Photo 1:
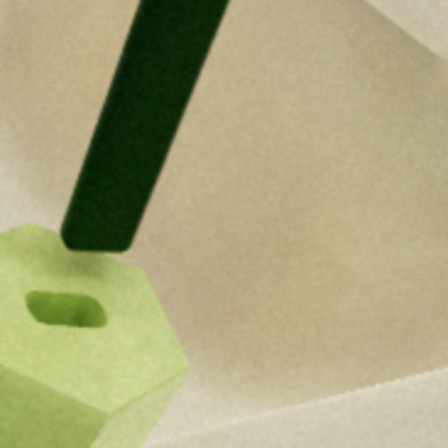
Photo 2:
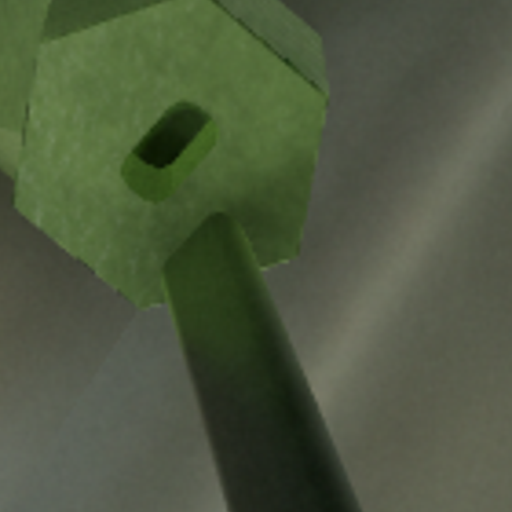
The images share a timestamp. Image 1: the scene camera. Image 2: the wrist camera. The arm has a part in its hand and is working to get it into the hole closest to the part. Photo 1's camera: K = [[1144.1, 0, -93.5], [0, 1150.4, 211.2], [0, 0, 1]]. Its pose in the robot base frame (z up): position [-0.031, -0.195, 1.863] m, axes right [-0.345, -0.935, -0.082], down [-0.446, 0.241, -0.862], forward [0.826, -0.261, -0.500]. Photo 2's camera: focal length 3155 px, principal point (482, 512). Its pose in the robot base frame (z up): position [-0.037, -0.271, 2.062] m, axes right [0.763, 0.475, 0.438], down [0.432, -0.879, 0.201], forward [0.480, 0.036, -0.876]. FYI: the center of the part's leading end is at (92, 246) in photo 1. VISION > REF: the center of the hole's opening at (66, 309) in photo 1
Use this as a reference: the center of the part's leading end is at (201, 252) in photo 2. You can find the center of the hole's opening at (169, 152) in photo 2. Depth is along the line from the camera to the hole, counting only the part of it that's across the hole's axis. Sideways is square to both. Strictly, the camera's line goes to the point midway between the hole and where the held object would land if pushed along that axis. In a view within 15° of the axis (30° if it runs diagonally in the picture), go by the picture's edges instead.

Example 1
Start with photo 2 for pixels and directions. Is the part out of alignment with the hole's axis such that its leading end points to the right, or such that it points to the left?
left
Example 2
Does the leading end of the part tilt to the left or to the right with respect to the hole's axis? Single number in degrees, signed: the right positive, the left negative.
-5
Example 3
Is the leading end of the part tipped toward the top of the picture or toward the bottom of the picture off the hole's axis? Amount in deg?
down, 1 deg
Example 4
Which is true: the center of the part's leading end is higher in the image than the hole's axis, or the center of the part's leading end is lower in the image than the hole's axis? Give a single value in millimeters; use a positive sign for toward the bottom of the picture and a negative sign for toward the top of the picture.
8.8
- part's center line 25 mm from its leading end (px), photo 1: (159, 66)
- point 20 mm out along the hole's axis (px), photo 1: (135, 175)
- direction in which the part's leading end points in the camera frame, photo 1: [-0.20, 0.79, 0.58]
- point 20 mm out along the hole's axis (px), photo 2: (165, 202)
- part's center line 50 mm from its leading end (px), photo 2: (253, 397)
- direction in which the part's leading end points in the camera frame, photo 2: [-0.16, -0.30, 0.94]
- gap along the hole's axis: 3.2 mm
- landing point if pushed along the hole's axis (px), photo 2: (202, 243)
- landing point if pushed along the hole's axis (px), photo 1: (82, 265)
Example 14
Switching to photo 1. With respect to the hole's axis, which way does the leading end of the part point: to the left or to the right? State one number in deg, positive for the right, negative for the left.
5
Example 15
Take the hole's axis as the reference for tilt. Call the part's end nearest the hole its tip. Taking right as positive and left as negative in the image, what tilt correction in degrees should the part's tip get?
-5°
